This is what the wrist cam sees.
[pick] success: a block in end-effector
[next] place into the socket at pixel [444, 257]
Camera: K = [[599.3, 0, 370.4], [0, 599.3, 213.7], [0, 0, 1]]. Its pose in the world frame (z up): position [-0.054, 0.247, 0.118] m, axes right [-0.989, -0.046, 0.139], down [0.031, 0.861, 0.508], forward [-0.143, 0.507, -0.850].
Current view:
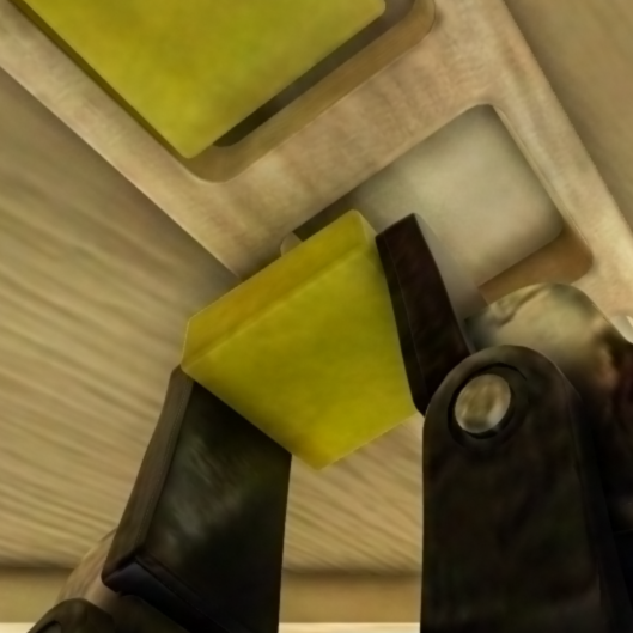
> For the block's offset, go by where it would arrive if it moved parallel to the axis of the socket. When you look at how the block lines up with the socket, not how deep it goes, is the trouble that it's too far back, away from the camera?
Yes
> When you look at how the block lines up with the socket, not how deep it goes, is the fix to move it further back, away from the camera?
No
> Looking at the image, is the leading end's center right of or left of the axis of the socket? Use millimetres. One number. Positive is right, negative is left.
-20
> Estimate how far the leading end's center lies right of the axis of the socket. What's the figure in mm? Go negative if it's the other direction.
-20
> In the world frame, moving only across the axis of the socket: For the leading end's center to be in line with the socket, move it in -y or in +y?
-y
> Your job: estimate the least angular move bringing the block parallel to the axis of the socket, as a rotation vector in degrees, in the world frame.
[0, 0, 0]
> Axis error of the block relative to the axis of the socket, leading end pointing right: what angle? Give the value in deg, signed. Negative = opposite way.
0
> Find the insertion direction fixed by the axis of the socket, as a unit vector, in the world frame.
[0.00, 0.00, -1.00]
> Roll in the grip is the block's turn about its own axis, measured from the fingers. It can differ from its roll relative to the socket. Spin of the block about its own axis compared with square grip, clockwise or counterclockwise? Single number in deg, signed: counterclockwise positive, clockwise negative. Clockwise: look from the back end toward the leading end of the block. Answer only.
0
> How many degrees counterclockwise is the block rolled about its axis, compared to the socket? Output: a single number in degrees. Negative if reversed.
-1
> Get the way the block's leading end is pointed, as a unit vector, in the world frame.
[0.01, 0.01, -1.00]
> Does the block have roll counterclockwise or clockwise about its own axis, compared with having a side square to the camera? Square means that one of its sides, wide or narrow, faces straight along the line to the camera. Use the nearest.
counterclockwise
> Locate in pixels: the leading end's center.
(330,325)
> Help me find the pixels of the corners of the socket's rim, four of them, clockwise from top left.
(268,247), (493,91), (600,266), (407,383)
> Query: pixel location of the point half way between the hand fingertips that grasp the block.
(331,327)
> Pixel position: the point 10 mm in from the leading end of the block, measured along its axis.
(336,370)
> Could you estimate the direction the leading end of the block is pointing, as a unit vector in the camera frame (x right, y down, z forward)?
[-0.14, -0.50, 0.85]
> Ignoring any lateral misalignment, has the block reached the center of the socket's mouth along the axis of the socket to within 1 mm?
no
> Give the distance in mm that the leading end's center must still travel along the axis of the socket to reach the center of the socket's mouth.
3 mm
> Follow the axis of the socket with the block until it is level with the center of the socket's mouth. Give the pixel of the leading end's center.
(329,313)
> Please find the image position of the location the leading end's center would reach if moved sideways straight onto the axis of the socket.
(448,268)
